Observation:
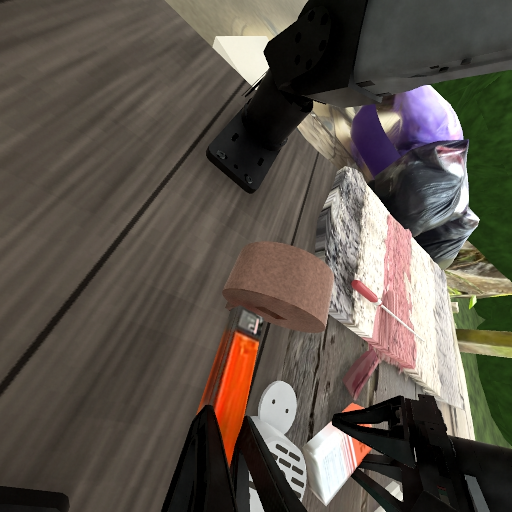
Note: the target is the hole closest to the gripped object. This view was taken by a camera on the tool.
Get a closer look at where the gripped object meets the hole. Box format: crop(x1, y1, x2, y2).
crop(170, 240, 370, 440)
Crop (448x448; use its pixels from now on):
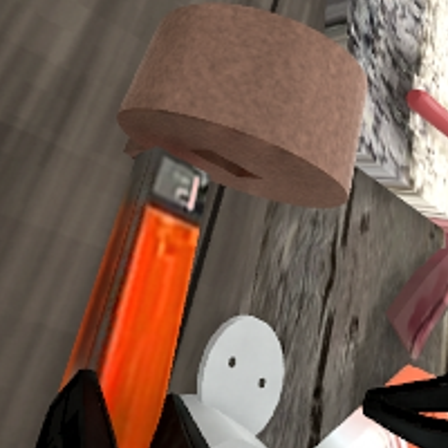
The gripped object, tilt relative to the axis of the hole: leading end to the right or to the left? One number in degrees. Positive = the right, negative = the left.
-6
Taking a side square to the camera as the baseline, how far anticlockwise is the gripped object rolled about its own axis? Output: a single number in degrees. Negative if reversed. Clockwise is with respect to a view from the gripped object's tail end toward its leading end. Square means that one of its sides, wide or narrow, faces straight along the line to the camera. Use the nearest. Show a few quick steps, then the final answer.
Across its leading end, its midline runs from (147, 149) to (199, 178)
Square to the camera, that would run from (141, 155) to (206, 173)
So it's rolled about 31° clockwise
Answer: -31
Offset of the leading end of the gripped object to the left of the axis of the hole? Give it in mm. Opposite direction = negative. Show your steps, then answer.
Leading end at (173, 164), hole at (224, 164)
Gap along the axis ≈ 5.0 mm
Pushed straight in, it lands at (179, 150)
Its miss has a component of 47.2 px to the left
Scale that way ≈ 3.08 px/mm
Offset = 47.2 / 3.08 = 15.3 mm
Answer: 15.3
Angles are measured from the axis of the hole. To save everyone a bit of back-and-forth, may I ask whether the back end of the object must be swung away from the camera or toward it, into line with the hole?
Away
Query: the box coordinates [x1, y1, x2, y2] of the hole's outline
[186, 149, 263, 179]
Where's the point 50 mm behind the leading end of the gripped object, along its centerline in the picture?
(124, 349)
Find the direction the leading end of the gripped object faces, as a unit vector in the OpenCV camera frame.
[0.22, -0.75, 0.63]
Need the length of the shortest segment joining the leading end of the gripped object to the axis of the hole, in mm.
16.0 mm
